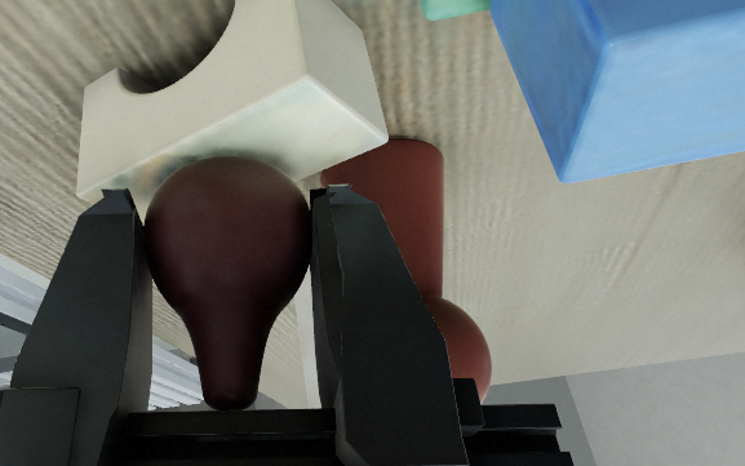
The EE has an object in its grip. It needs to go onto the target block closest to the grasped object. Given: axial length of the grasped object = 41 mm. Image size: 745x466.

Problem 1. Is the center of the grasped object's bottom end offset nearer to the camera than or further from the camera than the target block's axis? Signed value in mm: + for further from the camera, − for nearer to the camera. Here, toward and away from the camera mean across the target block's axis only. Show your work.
Leading end at (228, 196), target block at (226, 172)
Gap along the axis ≈ 3.9 mm
Pushed straight on, it lands at (226, 179)
Its miss has a component of 7.2 px further from the camera
Scale that way ≈ 2.3 px/mm
Offset = 7.2 / 2.3 = 3.1 mm
Answer: 3.1

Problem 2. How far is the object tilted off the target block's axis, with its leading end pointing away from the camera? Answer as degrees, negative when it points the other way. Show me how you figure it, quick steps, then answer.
If it were straight, the object would be seen about 64° from end-on
It's seen about 57° from end-on
Its tail end leans 64 - 57 = 7° nearer to the camera, so its leading end points further from the camera
Answer: 7

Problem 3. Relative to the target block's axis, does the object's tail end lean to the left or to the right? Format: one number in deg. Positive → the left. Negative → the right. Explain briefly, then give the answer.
Leading end at (228, 196)
30 mm back along its center line: (229, 343)
If it were straight, that would be at (239, 348)
The difference has a component of 9.1 px to the left
At about 5.7 px/mm, that's 9.1 / 5.7 = 1.6 mm
Its tail end leans asin(1.6 / 30) = 3° that way, so its leading end points to the right
Answer: 3
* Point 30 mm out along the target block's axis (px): (237, 321)
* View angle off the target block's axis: 61°
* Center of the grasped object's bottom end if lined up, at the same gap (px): (227, 189)
